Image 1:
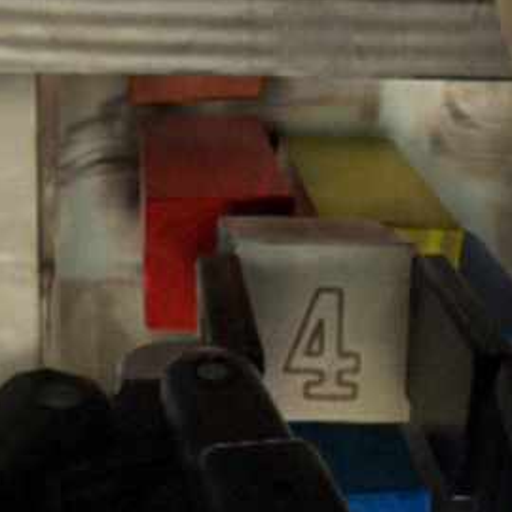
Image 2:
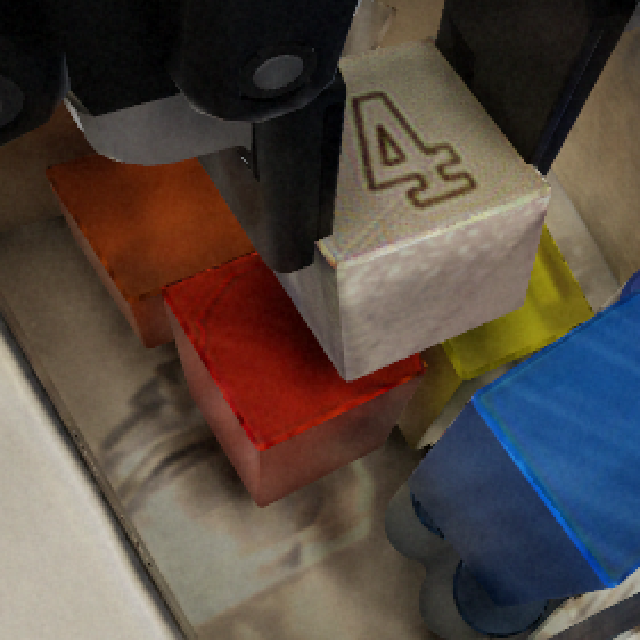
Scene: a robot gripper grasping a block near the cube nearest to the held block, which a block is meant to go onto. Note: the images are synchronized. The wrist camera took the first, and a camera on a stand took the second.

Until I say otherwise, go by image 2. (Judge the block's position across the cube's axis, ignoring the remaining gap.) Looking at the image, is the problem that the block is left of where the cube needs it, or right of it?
It's right of it.

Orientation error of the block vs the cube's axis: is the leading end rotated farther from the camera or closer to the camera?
Closer

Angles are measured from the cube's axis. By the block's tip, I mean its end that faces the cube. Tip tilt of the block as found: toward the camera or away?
As found, the tip is tilted 11° toward the camera.

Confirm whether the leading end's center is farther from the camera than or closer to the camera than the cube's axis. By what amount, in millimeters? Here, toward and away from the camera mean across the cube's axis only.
Farther, 7.9 mm

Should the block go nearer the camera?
Yes

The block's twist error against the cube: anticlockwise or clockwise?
The twist error is clockwise.

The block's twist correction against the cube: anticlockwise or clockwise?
The twist correction is anticlockwise.
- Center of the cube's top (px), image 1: [218, 266]
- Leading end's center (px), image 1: [294, 295]
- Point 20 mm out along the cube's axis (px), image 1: [228, 312]
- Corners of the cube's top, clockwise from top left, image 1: [144, 197], [296, 196], [289, 331], [144, 332]
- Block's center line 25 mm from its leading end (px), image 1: [319, 328]
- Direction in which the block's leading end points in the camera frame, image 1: [0.02, -0.15, 0.99]
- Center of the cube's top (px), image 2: [301, 329]
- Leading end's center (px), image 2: [389, 270]
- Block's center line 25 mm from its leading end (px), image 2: [389, 152]
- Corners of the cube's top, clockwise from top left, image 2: [155, 285], [341, 218], [432, 369], [257, 453]
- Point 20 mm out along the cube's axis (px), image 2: [307, 279]
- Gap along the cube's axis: 12.2 mm
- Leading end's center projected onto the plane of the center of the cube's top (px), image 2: [380, 300]
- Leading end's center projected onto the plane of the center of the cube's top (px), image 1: [285, 268]
